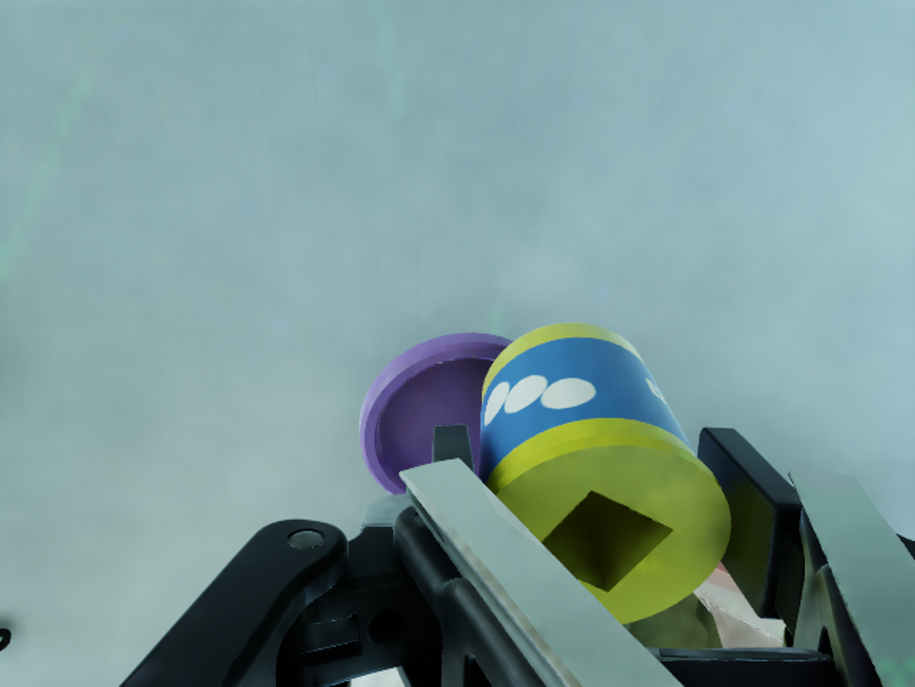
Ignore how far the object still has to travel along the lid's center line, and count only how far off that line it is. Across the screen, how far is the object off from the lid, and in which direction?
26.0 mm to the right

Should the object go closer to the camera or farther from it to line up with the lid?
Farther

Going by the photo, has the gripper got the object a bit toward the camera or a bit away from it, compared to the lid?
A bit toward the camera, 9.1 mm.

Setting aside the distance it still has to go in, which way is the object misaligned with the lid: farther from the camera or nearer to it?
Nearer

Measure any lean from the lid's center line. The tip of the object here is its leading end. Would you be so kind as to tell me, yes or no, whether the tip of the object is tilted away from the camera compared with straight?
No

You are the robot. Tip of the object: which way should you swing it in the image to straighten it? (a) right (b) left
b

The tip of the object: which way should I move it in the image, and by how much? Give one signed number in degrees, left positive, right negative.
6.2°

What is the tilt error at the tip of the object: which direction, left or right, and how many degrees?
Right, 6.2°
